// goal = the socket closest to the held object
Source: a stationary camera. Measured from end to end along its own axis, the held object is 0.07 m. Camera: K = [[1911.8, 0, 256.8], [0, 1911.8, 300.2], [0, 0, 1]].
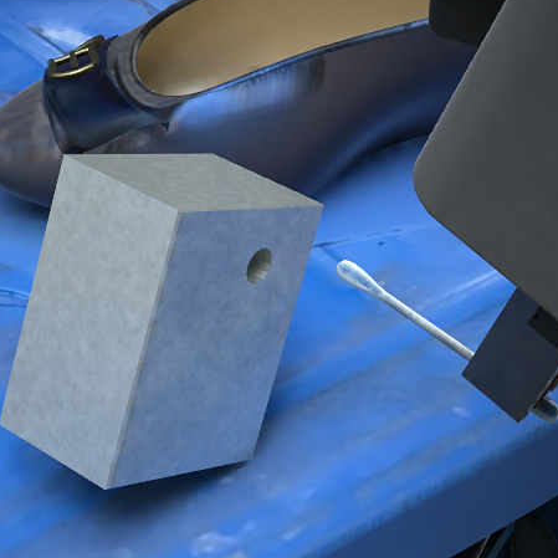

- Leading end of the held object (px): (339, 265)
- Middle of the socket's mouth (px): (259, 265)
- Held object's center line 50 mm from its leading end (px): (489, 369)
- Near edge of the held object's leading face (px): (334, 262)
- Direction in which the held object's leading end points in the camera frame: [-0.60, -0.45, 0.67]
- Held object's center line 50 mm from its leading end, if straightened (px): (520, 351)
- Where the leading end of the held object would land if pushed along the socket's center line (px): (258, 226)
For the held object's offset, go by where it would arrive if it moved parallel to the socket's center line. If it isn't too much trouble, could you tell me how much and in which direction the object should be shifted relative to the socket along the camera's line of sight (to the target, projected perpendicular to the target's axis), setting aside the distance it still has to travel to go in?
7 mm away from the camera
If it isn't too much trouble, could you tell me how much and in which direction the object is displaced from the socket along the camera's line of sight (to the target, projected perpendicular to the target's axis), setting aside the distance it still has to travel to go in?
7 mm toward the camera
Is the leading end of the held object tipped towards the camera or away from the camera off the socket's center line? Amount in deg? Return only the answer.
Away, 8°
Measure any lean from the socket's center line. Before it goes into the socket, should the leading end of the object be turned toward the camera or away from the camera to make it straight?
toward
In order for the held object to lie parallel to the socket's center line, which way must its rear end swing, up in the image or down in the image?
Up
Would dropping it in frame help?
Yes
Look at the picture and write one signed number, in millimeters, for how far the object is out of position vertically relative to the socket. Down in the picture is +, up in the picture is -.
-8 mm
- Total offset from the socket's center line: 1.1 cm
